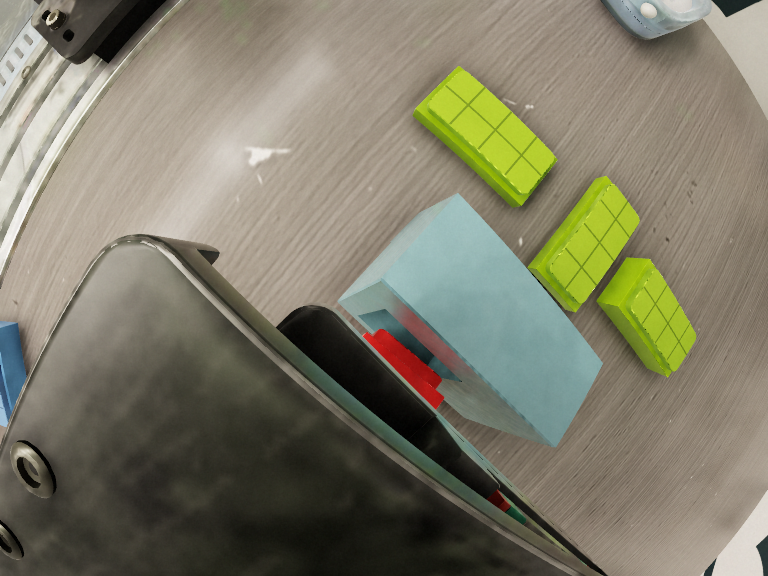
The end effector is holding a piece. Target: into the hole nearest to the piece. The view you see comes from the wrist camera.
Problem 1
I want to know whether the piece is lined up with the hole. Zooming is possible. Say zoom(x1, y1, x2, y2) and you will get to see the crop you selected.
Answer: zoom(340, 200, 570, 430)
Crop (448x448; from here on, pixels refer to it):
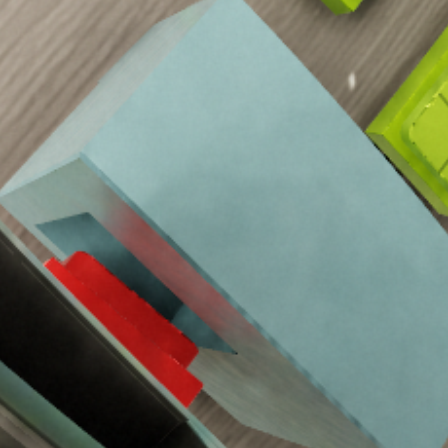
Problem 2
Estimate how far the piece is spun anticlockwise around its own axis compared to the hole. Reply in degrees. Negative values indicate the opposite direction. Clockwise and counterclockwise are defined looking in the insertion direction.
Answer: 9
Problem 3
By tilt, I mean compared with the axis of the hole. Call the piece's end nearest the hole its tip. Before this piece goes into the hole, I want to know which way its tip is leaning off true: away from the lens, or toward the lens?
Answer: Away from the lens
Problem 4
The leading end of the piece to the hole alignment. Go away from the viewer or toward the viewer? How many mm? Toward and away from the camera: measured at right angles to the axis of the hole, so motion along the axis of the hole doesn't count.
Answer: Toward, 2.1 mm
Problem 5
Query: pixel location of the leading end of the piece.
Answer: (123, 305)
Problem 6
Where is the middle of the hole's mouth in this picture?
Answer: (127, 285)
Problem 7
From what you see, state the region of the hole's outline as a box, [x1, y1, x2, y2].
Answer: [33, 211, 239, 355]
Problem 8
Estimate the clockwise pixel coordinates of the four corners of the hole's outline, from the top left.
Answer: (33, 225), (88, 211), (239, 355), (156, 338)
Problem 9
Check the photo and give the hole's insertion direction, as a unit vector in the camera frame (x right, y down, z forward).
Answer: [0.63, -0.71, 0.30]
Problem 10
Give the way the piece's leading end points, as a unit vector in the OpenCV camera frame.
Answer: [0.62, -0.71, 0.33]
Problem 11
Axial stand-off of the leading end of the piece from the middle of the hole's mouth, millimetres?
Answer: 2.9 mm
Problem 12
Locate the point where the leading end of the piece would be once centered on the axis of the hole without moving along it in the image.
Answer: (117, 297)
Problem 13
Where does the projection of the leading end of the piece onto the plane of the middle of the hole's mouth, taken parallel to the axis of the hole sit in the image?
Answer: (133, 293)
